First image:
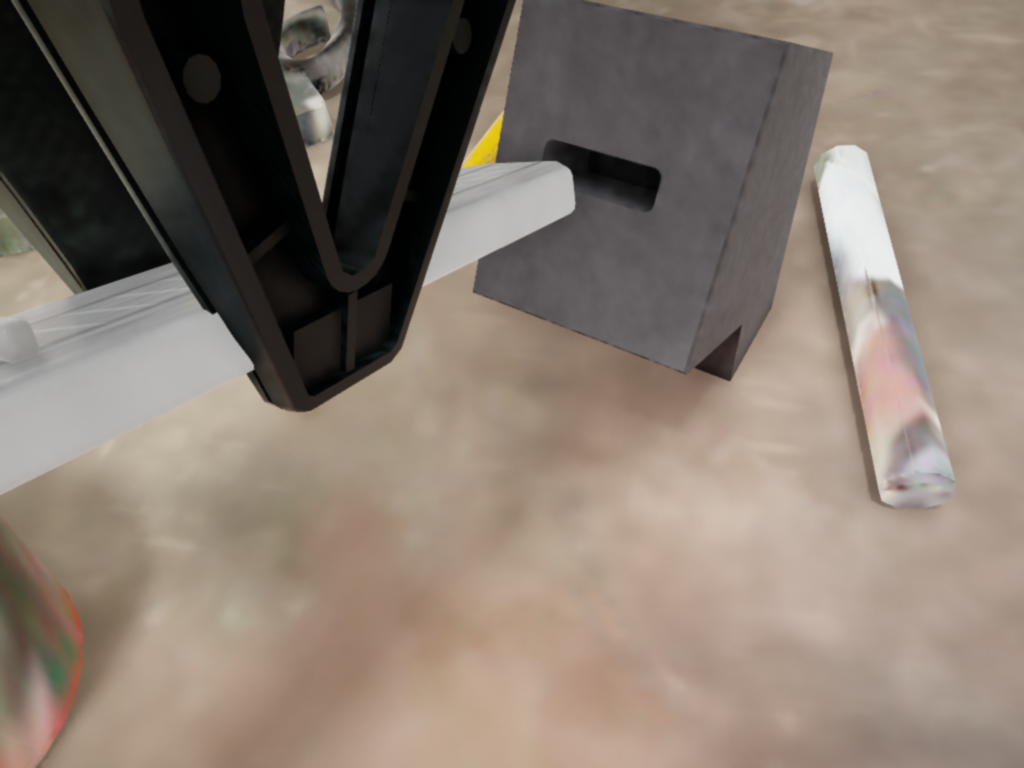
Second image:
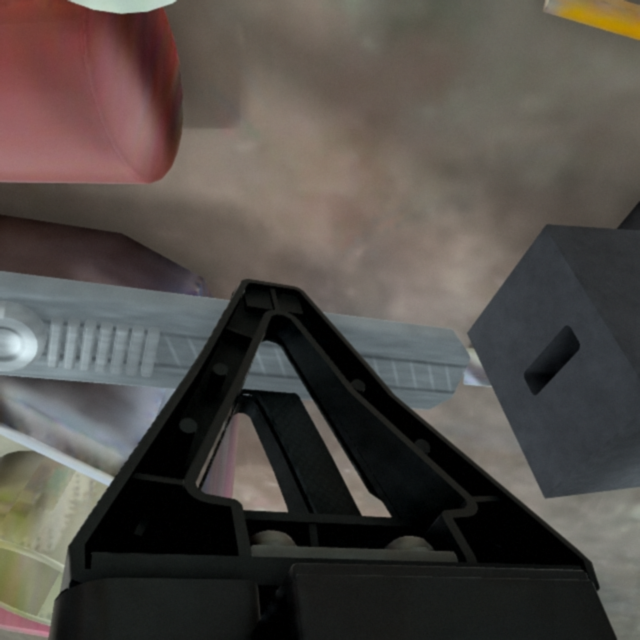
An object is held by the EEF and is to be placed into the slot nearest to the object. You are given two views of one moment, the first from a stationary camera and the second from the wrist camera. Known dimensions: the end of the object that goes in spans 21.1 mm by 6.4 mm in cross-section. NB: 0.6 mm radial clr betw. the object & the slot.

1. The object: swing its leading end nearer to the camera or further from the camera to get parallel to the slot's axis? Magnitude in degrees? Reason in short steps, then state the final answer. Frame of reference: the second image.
If it were straight, the object would be seen about 56° from end-on
It's seen about 59° from end-on
Its rear end leans 59 - 56 = 3° further from the camera, so its leading end points nearer to the camera
So: 3 deg further
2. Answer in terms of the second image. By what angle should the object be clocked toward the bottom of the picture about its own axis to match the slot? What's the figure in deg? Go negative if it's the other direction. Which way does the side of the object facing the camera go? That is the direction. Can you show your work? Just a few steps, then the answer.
Across its leading end, its midline runs from (446, 395) to (469, 347)
Matched to the slot, that would run from (444, 389) to (472, 354)
So it's rolled about 17° toward the top of the picture
So: 17
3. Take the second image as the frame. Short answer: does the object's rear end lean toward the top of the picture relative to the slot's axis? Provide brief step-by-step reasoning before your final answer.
Leading end at (458, 372)
50 mm back along its center line: (257, 350)
If it were straight, that would be at (259, 378)
The difference has a component of 29.1 px toward the top of the picture
At about 4.67 px/mm, that's 29.1 / 4.67 = 6.2 mm
Its rear end leans asin(6.2 / 50) = 7° that way, so its leading end points toward the bottom of the picture
So: Yes
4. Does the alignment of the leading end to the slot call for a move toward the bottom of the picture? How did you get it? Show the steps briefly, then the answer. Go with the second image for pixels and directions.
Leading end at (458, 372), slot at (550, 361)
Gap along the axis ≈ 28.1 mm
Pushed straight in, it lands at (550, 369)
Its miss has a component of 7.7 px toward the bottom of the picture
Scale that way ≈ 3.92 px/mm
Offset = 7.7 / 3.92 = 2.0 mm
So: No
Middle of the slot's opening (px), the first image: (597, 175)
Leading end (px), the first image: (527, 183)
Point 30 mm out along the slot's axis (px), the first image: (511, 193)
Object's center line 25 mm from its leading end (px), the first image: (415, 227)
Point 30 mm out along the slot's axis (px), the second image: (451, 364)
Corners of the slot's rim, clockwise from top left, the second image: (567, 322), (581, 346), (534, 397), (522, 374)
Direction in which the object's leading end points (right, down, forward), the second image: [0.93, 0.12, 0.34]
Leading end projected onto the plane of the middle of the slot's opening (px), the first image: (606, 168)
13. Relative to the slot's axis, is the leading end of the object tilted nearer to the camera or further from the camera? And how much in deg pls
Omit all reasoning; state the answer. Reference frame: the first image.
5 deg nearer
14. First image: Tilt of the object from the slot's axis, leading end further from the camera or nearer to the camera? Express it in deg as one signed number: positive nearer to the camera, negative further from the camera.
5
